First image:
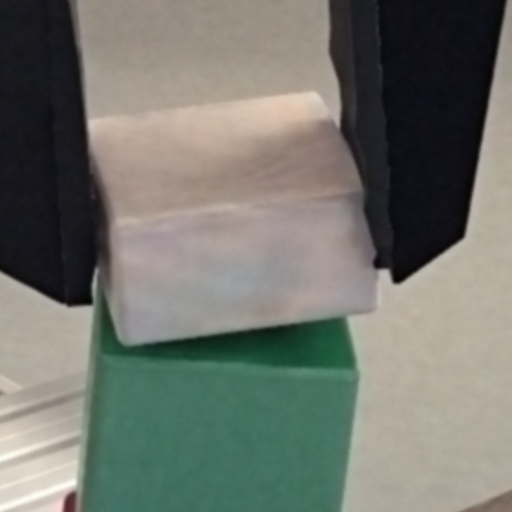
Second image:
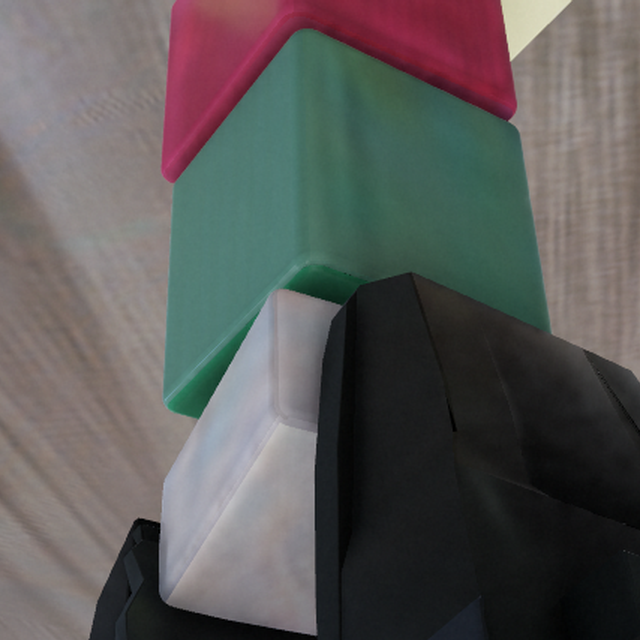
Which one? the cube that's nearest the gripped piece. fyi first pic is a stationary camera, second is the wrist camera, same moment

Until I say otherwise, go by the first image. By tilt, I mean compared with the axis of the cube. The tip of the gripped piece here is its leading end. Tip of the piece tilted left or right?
Right
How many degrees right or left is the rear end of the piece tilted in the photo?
8° left.
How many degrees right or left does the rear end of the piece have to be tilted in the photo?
8° right.
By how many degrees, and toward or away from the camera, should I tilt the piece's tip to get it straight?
7 degrees, toward the camera.
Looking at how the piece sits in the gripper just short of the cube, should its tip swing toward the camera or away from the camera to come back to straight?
Its tip should swing 7° toward the camera.
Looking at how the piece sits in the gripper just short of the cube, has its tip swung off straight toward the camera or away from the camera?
Its tip has swung 7° away from the camera.
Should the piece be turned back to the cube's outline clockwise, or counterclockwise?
clockwise
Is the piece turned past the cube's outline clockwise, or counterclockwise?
counterclockwise
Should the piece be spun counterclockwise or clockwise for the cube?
Clockwise
